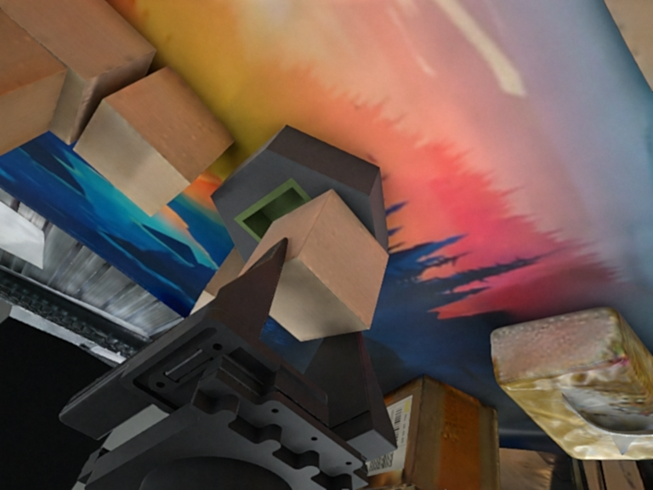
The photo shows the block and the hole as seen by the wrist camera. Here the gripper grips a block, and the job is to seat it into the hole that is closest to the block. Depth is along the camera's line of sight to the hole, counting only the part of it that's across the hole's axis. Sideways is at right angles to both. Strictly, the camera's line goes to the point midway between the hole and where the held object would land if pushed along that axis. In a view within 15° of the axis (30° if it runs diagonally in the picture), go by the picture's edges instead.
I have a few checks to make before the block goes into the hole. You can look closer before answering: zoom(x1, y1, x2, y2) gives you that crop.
zoom(150, 50, 460, 360)
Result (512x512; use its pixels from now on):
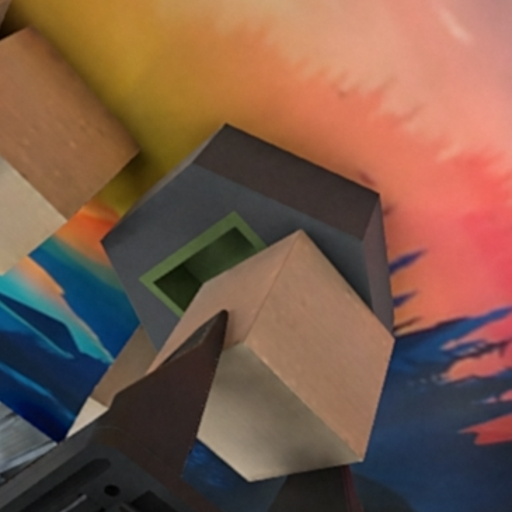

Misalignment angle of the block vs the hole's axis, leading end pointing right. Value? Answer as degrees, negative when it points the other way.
0

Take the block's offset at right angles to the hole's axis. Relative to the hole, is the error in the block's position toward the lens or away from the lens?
Toward the lens

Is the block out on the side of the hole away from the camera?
No

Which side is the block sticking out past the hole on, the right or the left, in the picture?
right

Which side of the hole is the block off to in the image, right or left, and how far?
Right, 22 mm

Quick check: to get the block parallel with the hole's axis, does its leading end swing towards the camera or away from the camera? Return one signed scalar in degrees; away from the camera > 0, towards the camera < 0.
1

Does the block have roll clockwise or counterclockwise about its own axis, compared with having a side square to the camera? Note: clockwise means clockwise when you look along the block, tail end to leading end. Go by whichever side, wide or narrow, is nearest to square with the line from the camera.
Clockwise
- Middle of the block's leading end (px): (296, 310)
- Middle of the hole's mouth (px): (240, 306)
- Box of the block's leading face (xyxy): [203, 228, 395, 373]
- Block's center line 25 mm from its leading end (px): (277, 354)
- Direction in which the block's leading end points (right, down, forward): [0.31, -0.68, 0.67]
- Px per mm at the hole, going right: 2.3
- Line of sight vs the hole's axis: 48°
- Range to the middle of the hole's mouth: 24.4 cm
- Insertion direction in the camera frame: [0.30, -0.67, 0.68]
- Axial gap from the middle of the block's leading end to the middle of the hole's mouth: 2 mm
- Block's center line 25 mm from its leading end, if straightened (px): (278, 353)
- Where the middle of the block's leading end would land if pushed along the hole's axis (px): (298, 306)
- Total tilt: 1°
